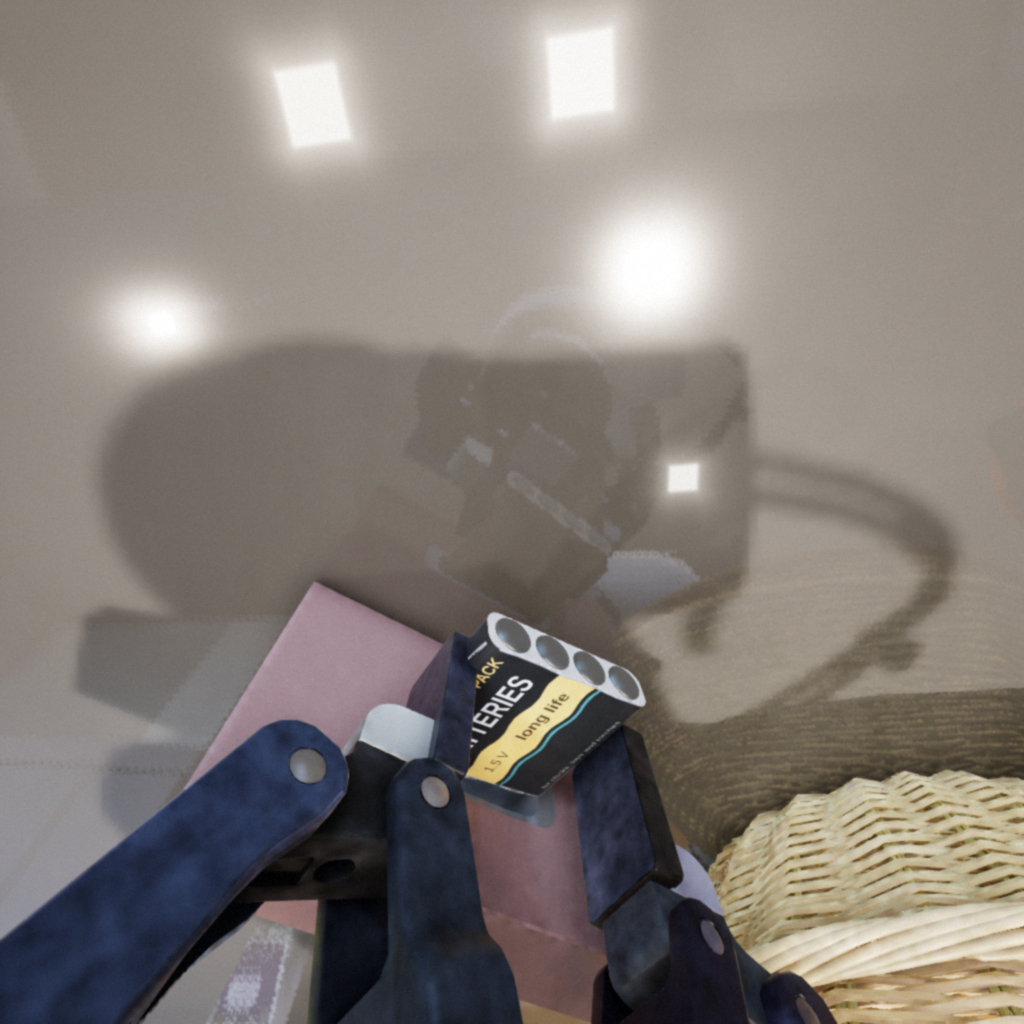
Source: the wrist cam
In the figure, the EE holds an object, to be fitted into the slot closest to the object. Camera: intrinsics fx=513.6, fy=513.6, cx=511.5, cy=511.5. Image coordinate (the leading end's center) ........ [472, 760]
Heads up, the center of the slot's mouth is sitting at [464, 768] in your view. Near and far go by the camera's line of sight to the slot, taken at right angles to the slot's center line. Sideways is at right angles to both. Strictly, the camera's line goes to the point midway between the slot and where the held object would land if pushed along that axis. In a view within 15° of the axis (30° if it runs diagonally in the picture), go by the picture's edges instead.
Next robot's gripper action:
Swing the object's tail end 2° to the near side, pivoting on its leading end. Roll it 8° clockwise, as seen from its tail end. Shift the object 1.7 mm to the near side. Then guide it straight in.
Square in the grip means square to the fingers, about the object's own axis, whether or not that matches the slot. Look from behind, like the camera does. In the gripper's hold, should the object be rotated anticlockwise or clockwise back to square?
It should be rotated clockwise by 10 degrees.
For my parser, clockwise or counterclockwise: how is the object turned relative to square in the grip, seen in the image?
counterclockwise
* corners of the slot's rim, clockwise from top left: [391, 714], [537, 779], [538, 822], [379, 756]
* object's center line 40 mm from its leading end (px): [565, 667]
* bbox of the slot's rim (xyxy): [379, 714, 538, 822]
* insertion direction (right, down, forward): [-0.54, 0.73, 0.42]
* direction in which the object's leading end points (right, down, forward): [-0.56, 0.73, 0.39]
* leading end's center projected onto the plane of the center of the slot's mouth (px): [468, 764]
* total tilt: 2°
